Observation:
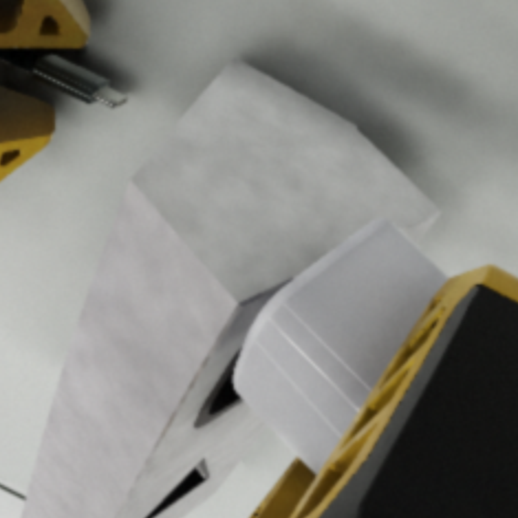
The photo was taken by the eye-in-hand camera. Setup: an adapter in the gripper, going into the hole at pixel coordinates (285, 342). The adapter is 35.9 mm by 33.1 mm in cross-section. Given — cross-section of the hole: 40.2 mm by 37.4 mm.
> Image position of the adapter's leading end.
[302, 303]
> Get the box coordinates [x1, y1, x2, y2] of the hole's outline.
[209, 268, 363, 414]
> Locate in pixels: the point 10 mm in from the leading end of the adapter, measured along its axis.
[342, 343]
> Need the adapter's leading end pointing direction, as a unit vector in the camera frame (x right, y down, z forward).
[-0.70, -0.71, 0.08]
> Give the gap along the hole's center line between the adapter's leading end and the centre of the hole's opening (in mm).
4.0
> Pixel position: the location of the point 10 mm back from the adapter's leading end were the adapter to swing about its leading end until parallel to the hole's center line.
[341, 344]
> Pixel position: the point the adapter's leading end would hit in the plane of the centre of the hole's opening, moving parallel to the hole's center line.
[287, 286]
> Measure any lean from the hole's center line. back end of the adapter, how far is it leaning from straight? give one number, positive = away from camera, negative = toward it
+2°
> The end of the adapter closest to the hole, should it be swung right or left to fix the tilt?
It should be swung right.
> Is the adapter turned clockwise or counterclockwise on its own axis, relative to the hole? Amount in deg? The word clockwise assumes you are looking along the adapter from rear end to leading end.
20° counterclockwise
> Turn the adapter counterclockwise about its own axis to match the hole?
no
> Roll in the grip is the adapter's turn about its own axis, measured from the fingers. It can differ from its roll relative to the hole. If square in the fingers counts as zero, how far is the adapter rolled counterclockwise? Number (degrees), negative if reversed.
15
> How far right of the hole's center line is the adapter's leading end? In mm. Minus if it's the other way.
7.6
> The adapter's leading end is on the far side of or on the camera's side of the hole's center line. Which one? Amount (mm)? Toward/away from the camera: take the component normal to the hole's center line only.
Can't tell exactly from this view: somewhere between 38.0 mm to the camera's side and 28.0 mm to the camera's side. A closer look or another angle would help.
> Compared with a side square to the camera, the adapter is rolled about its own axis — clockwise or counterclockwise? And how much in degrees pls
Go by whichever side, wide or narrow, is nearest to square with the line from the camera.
29° clockwise
